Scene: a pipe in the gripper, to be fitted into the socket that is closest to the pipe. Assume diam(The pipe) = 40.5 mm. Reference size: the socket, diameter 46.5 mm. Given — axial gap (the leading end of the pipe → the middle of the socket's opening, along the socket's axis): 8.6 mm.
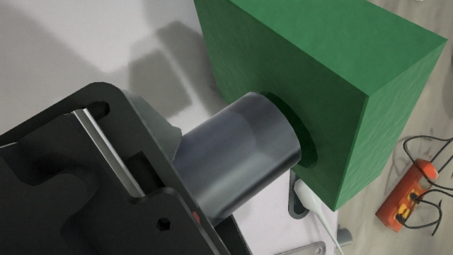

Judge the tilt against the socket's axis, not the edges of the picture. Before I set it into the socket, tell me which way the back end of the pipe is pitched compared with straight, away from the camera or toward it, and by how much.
Toward the camera by 2°

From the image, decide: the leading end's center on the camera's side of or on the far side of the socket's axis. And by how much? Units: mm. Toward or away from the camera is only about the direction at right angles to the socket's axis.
camera's side, 9.0 mm

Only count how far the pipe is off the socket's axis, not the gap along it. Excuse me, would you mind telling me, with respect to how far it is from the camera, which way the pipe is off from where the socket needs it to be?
Too near the camera
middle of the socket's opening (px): (284, 130)
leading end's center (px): (271, 128)
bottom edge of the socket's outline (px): (311, 168)
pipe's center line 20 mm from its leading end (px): (238, 151)
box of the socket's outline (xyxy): [256, 91, 317, 168]
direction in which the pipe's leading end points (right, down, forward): [0.80, -0.54, 0.26]
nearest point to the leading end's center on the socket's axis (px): (271, 139)
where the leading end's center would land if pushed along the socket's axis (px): (284, 119)
